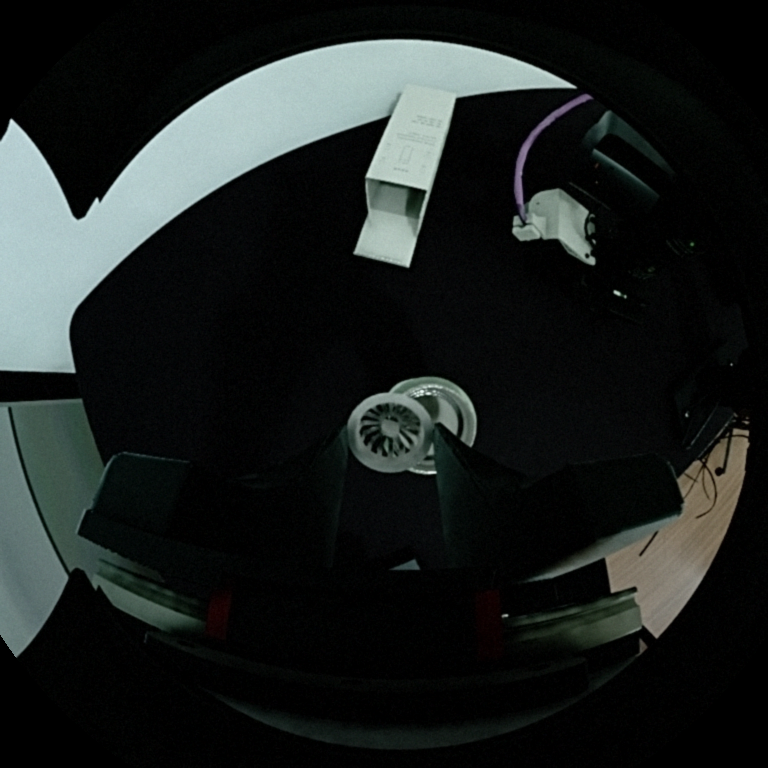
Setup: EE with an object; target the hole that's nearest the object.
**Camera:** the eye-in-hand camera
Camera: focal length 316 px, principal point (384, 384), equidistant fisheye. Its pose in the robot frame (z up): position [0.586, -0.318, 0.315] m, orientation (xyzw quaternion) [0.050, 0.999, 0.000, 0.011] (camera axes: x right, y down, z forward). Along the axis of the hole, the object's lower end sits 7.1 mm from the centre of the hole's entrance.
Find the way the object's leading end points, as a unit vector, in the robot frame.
[-0.06, -0.26, -0.96]
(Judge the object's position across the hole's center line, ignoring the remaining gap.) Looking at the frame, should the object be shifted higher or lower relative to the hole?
Lower
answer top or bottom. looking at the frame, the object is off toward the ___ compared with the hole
top
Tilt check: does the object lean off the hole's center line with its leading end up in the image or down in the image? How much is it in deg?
15.6 degrees up
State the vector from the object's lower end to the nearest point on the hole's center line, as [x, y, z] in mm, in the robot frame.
[-22.5, 7.8, 0.0]
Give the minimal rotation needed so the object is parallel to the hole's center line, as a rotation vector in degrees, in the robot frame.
[15, -3, 0]
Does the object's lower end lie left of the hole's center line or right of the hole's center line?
Left
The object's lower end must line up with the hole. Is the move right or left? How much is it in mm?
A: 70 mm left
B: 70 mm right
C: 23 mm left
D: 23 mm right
D
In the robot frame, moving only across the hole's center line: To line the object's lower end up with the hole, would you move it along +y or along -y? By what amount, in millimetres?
8 mm +y
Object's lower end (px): (390, 422)
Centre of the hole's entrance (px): (432, 430)
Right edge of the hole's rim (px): (473, 429)
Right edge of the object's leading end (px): (419, 422)
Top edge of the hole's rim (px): (432, 387)
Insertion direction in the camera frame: [0.02, 0.00, 1.00]
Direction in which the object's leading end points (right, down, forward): [0.05, -0.27, 0.96]
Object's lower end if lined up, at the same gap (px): (434, 432)
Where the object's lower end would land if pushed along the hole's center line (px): (390, 420)
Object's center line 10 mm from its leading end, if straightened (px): (390, 424)
